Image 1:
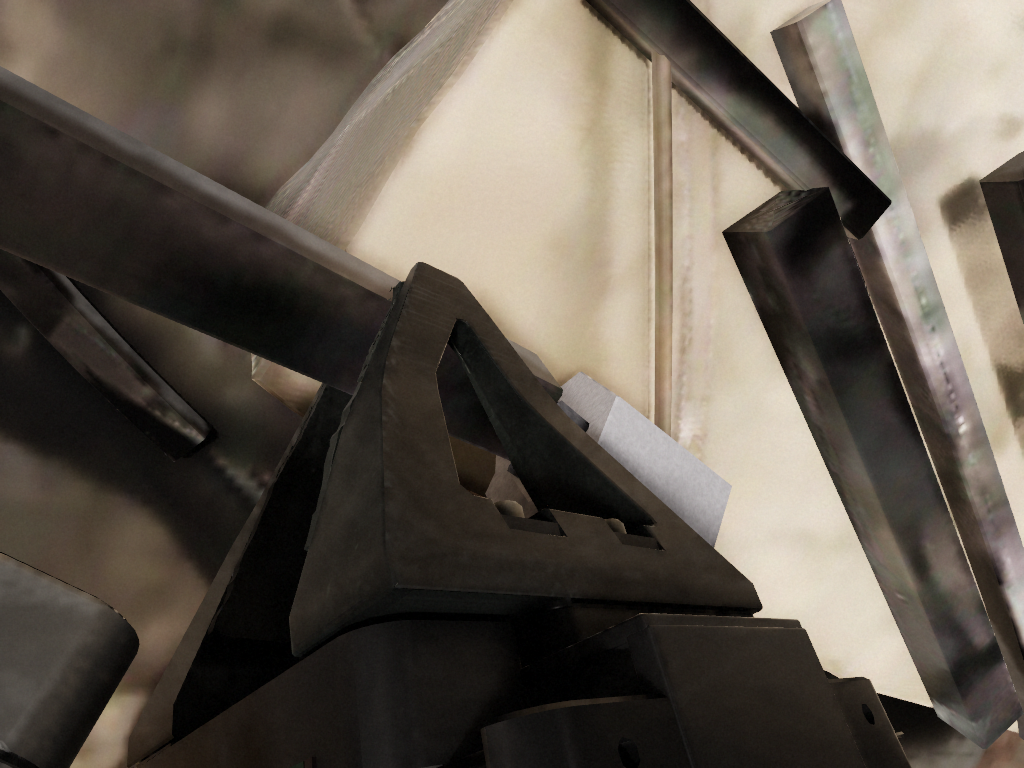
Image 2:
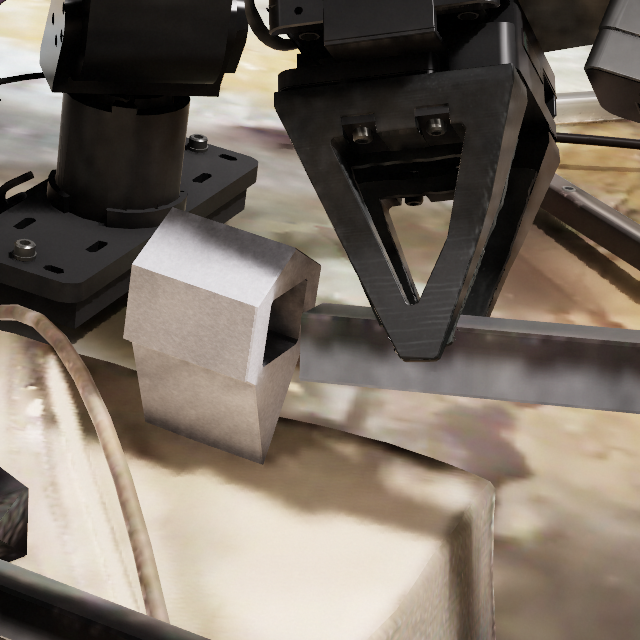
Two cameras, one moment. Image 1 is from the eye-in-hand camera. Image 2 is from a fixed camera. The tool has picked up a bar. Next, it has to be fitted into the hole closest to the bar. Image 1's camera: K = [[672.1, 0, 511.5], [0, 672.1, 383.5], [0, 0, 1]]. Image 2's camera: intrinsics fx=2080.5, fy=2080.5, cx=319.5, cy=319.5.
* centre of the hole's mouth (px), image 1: (546, 448)
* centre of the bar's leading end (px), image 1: (523, 406)
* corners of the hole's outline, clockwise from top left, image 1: (560, 399), (591, 425), (529, 504), (506, 469)
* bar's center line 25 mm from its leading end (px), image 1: (437, 365)
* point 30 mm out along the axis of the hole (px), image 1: (450, 380)
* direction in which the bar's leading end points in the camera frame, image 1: [0.77, 0.38, 0.52]
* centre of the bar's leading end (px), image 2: (311, 341)
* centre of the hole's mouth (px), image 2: (285, 322)
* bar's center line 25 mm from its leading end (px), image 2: (395, 349)
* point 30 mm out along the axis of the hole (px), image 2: (376, 354)
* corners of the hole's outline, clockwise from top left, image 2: (271, 301), (307, 277), (297, 343), (261, 368)
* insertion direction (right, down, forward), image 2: [-0.89, -0.30, 0.35]
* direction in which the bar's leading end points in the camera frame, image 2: [-0.95, -0.08, 0.30]
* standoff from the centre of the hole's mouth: 11.5 mm
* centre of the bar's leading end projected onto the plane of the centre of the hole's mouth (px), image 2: (276, 329)
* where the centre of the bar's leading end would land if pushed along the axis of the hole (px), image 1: (558, 431)
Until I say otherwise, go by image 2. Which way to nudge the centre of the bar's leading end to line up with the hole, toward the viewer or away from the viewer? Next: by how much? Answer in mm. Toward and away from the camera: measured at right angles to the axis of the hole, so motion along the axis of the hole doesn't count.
4.5 mm away
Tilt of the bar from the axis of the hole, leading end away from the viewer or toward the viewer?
toward
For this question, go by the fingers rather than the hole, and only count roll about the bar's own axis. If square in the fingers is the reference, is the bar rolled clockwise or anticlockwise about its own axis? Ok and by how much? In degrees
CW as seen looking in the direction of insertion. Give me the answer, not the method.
23° anticlockwise
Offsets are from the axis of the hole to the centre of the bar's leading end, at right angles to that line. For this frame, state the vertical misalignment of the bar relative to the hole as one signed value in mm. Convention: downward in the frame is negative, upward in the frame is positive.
-2.6 mm
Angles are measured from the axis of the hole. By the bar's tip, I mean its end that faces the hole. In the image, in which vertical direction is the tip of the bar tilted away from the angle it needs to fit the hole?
Down
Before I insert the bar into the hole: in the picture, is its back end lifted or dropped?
Lifted
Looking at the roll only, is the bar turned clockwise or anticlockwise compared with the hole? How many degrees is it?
10° clockwise
